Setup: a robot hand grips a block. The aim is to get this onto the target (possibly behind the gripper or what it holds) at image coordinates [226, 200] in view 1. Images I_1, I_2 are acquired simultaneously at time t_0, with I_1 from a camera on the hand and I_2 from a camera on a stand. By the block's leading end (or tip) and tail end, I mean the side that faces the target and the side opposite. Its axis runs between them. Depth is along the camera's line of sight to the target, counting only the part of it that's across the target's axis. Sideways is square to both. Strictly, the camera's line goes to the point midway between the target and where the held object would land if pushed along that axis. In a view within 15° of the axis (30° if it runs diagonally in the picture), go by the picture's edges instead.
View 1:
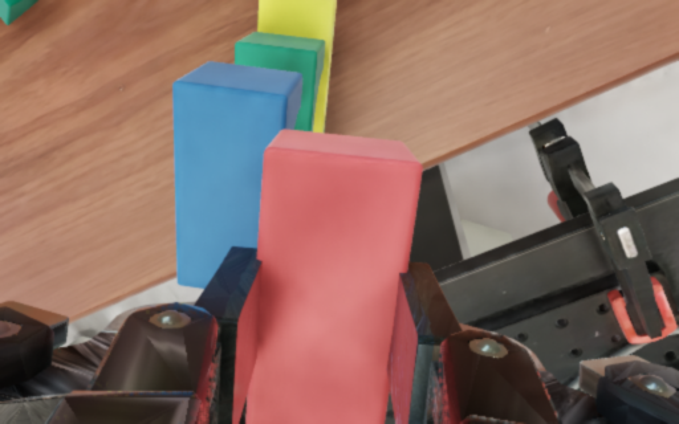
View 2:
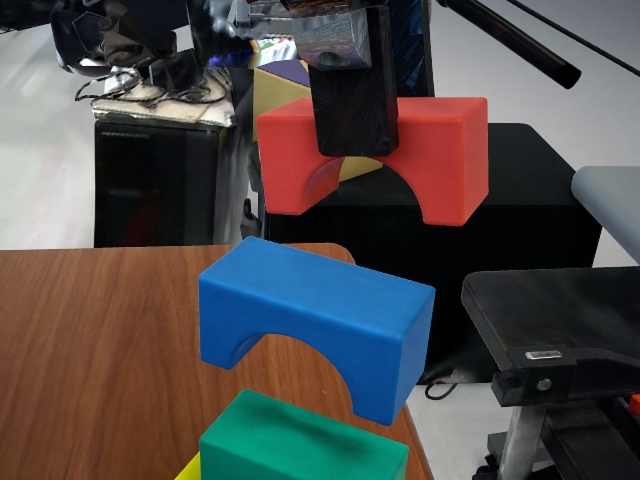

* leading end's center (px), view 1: (329, 254)
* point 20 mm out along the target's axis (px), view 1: (203, 235)
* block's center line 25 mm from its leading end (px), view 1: (328, 297)
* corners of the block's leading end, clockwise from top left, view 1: (280, 127), (405, 140), (373, 366), (262, 356)
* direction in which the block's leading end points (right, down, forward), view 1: [-0.01, -0.27, 0.96]
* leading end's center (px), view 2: (377, 204)
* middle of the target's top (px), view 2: (317, 280)
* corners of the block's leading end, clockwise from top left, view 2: (264, 214), (307, 186), (489, 195), (463, 228)
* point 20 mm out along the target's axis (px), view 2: (320, 215)
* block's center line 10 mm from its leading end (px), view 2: (375, 172)
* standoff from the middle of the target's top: 0.0123 m
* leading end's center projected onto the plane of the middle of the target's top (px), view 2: (373, 241)
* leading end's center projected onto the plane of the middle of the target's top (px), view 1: (334, 231)

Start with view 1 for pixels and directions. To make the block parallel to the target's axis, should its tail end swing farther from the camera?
yes

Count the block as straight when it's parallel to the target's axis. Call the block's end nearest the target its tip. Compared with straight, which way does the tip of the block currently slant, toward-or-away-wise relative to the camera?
Away from the camera

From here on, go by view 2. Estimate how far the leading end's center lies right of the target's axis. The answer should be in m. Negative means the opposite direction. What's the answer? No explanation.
+0.0154
